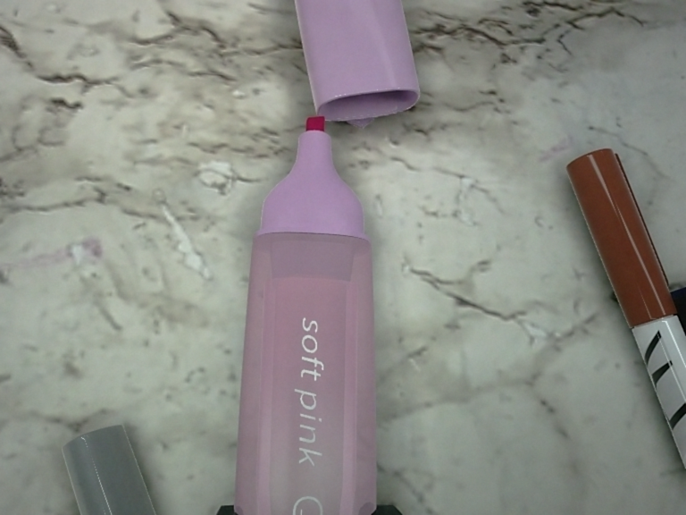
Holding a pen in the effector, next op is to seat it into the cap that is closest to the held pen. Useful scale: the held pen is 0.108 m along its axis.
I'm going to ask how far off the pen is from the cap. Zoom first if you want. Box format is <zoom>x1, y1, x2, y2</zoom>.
<zoom>120, 20, 460, 360</zoom>
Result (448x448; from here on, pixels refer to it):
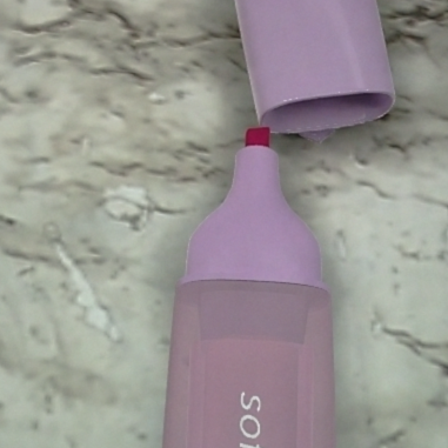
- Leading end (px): [257, 126]
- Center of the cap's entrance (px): [327, 113]
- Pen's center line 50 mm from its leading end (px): [250, 411]
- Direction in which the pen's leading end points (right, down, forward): [0.01, -0.94, 0.35]
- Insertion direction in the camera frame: [-0.18, -0.97, 0.18]
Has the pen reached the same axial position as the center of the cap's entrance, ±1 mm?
Yes
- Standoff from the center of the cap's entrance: 0.5 mm
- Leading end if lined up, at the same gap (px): [328, 115]
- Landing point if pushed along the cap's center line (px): [257, 123]
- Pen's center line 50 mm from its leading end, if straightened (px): [311, 415]
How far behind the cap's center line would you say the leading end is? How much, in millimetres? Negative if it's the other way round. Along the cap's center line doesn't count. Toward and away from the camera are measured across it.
-1.5
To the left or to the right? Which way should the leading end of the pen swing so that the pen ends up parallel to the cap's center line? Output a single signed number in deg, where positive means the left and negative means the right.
+10.0
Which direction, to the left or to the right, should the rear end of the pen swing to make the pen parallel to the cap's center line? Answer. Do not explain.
Right
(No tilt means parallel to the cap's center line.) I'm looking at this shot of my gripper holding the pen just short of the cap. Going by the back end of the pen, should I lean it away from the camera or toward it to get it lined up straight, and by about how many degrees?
Away from the camera, 10.4°
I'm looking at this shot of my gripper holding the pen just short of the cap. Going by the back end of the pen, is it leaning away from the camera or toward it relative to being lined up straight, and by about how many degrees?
Toward the camera, 10.4°
